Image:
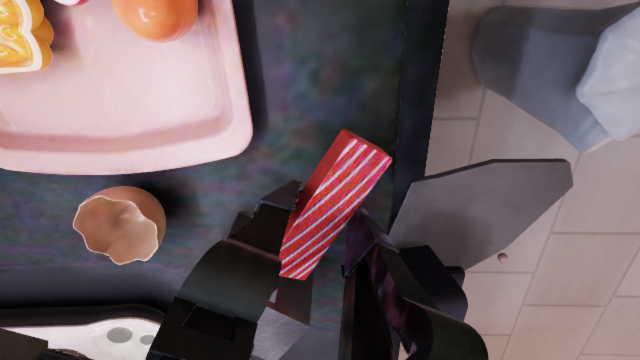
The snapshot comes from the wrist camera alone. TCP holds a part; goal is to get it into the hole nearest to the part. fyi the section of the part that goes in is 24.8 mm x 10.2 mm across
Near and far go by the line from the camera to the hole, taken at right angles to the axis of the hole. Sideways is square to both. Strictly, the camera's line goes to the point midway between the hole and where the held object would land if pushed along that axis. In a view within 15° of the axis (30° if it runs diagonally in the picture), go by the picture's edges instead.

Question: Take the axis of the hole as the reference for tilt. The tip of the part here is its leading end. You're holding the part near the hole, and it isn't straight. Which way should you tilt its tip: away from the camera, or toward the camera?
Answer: away
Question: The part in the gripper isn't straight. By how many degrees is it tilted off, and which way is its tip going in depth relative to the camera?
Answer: 8.1°, tip toward the camera
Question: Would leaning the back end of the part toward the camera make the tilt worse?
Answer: No
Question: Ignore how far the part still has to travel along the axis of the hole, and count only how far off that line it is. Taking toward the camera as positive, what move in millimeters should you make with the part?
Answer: 5.9 mm
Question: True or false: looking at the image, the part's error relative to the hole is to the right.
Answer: True
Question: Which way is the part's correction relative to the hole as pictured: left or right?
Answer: Left
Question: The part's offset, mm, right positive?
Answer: 6.3 mm
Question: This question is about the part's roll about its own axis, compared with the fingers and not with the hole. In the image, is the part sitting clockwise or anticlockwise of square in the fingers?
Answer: anticlockwise
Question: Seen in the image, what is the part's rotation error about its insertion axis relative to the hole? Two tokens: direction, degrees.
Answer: anticlockwise 21.5
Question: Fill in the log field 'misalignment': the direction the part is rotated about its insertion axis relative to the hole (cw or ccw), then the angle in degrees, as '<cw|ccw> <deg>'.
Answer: ccw 21.5
